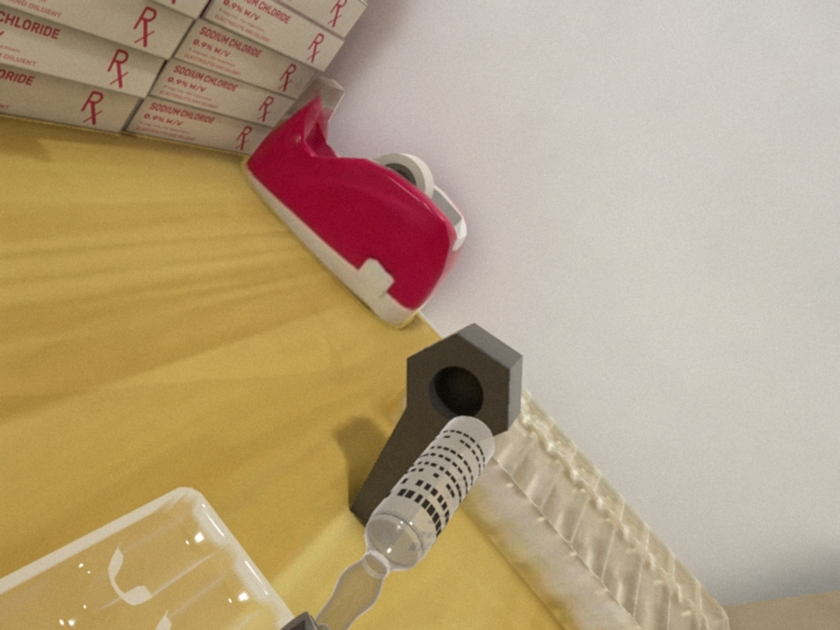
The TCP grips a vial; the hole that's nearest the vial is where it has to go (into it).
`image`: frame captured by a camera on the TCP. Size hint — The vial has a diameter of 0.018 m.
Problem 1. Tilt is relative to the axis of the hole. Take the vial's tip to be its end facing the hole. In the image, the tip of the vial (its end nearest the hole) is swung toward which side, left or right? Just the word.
right
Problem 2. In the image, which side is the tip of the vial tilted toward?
Right
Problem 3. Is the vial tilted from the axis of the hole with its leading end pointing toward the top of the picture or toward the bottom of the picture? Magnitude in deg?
Up, 13°
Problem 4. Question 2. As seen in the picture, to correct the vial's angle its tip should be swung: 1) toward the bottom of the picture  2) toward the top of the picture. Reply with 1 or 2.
1
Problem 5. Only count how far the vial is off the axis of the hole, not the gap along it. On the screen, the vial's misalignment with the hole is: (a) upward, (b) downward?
(b) downward
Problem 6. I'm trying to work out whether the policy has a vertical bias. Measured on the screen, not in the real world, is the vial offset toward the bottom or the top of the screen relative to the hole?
Bottom
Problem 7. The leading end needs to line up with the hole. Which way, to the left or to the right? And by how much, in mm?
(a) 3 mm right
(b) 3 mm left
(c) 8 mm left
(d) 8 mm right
c
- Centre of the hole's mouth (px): [455, 394]
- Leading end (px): [471, 437]
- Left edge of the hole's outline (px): [428, 391]
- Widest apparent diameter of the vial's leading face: 55 px
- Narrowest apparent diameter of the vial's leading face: 41 px
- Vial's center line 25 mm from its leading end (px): [438, 481]
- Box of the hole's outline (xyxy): [428, 366, 483, 421]
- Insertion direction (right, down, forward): [0.36, -0.15, 0.92]
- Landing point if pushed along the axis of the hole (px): [477, 429]
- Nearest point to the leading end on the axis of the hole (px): [448, 400]
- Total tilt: 14°
